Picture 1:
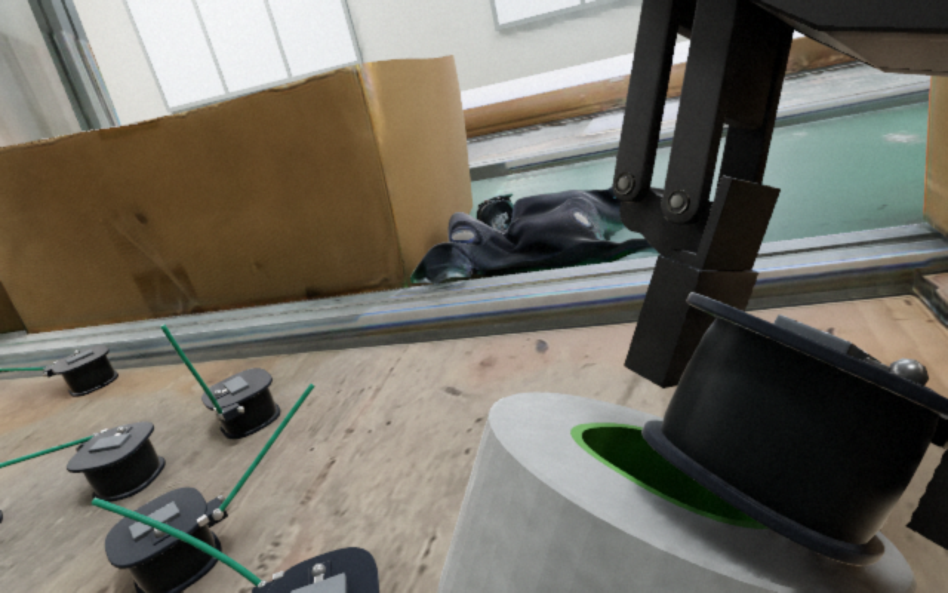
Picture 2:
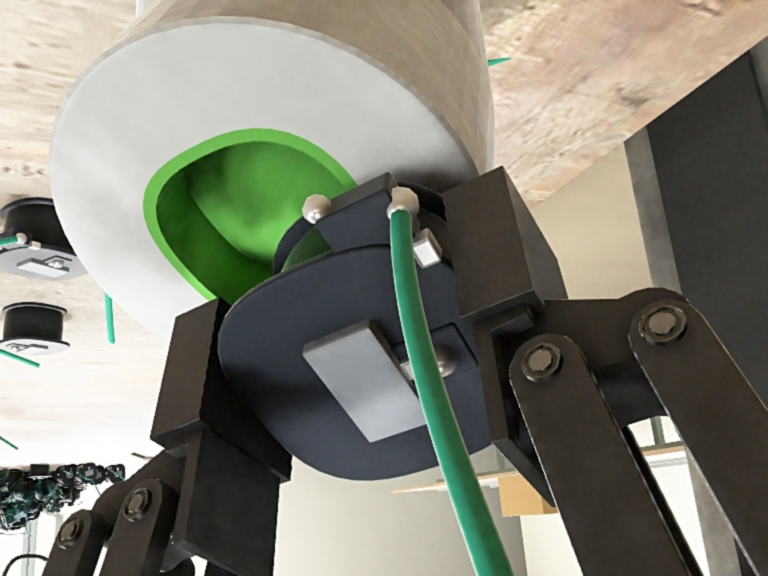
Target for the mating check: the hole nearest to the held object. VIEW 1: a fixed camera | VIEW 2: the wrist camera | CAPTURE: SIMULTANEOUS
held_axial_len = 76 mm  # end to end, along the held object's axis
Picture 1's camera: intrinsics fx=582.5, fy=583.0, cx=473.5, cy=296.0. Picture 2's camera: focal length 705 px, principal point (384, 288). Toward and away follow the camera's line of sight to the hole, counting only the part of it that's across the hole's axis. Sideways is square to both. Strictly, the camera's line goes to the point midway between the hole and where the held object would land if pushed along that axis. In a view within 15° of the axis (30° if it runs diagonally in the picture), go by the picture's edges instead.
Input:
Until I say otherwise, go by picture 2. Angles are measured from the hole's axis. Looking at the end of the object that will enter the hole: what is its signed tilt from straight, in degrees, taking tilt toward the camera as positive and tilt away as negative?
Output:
-8.2°

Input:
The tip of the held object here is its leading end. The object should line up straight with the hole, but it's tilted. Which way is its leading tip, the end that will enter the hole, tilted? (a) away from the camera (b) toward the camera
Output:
a

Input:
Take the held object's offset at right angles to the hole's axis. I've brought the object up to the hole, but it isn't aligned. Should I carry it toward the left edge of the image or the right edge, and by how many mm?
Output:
The left edge, 19 mm
